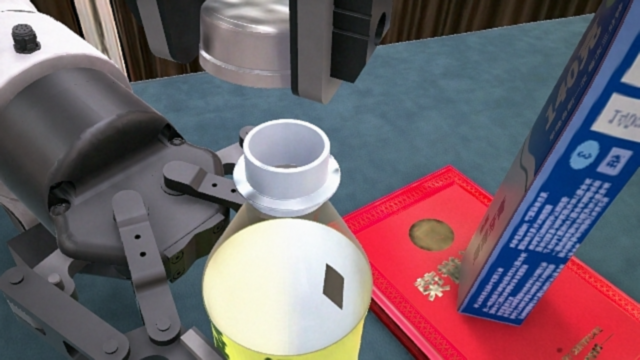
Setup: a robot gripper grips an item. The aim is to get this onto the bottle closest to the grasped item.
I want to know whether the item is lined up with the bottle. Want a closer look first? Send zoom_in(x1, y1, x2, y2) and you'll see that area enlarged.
zoom_in(110, 0, 470, 360)
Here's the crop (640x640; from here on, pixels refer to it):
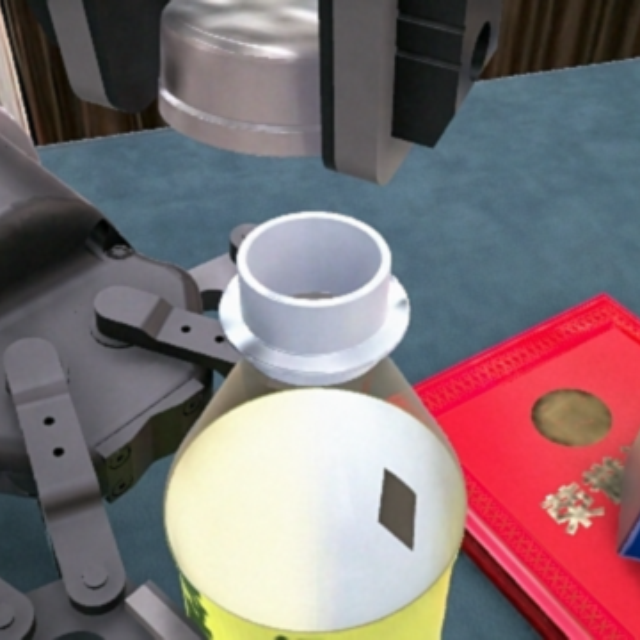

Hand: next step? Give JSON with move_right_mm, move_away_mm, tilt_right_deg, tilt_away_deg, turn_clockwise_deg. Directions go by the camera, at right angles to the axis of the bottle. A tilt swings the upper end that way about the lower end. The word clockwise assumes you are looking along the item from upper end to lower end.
{"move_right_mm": 5.8, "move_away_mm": 11.3, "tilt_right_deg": -5, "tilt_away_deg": -8, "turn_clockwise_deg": 0}
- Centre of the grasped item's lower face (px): (271, 111)
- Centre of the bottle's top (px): (314, 254)
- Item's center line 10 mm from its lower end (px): (275, 34)
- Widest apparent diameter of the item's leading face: 222 px
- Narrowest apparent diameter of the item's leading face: 83 px
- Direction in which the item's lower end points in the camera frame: [-0.11, 0.83, 0.55]
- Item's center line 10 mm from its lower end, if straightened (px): (268, 38)
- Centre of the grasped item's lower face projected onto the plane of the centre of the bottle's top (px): (278, 301)
